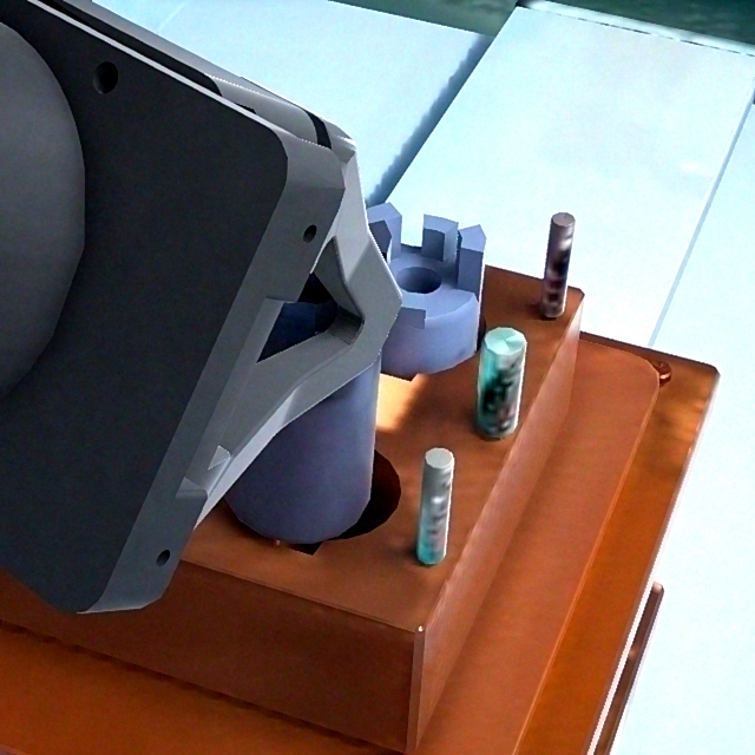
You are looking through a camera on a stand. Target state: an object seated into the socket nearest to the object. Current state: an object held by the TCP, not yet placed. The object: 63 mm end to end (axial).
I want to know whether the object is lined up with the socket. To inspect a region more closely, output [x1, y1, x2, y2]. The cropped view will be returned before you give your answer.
[90, 250, 500, 660]
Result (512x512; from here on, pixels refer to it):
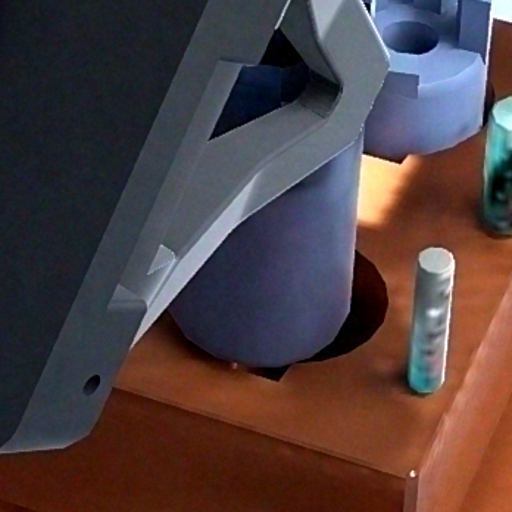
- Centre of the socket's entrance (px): (295, 306)
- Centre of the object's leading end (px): (257, 306)
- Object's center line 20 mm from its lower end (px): (261, 210)
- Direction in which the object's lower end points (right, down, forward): [-0.06, 0.77, 0.63]
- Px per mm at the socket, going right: 6.2
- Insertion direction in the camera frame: [-0.04, 0.76, 0.65]
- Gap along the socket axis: 1.7 mm
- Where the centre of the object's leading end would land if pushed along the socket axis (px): (257, 313)
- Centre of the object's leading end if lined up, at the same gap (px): (295, 298)

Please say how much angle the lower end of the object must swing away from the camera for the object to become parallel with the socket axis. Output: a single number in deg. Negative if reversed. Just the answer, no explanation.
1

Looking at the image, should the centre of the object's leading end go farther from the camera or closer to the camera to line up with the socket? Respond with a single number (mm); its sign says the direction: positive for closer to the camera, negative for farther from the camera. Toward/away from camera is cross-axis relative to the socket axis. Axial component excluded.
-1.9

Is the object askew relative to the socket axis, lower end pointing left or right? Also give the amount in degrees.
1° left
